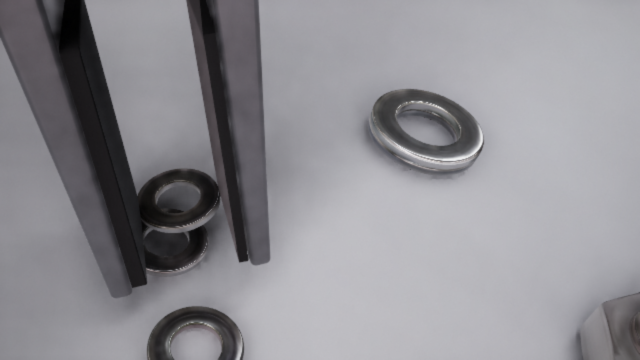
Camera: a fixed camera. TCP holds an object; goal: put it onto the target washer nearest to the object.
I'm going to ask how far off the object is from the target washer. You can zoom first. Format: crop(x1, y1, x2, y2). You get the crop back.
crop(70, 100, 280, 310)
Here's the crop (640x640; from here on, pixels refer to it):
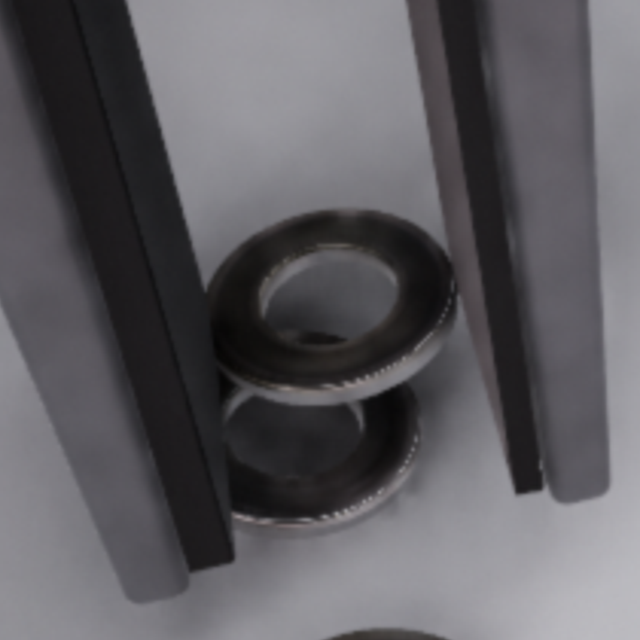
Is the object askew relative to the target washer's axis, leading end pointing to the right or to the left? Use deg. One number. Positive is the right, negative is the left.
11.0
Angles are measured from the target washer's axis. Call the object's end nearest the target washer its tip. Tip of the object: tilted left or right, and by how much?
Right by 11.0°
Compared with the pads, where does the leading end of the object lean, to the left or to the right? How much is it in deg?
Hard to tell from this view: somewhere between 7.0° left and 21.0° right. I'd look again from closer, or from another side.
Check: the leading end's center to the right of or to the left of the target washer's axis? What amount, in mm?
right, 2.5 mm
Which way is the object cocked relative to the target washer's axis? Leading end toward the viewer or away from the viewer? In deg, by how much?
away, 0.4°
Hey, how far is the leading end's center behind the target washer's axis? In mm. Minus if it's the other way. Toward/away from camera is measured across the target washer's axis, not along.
7.8
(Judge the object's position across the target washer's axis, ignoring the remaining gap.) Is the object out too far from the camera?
Yes
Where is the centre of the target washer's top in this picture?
[294, 421]
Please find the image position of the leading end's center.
[333, 310]
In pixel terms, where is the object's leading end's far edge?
[337, 223]
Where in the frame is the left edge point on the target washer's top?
[159, 417]
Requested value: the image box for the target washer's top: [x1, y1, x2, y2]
[161, 327, 424, 524]
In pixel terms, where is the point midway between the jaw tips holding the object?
[350, 407]
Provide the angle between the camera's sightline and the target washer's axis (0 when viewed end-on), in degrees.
40.0°
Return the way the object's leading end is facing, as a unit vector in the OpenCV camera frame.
[-0.01, 0.70, 0.71]
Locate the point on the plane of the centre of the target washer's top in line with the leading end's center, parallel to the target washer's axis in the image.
[330, 347]
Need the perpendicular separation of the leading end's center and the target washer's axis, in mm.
8.2 mm
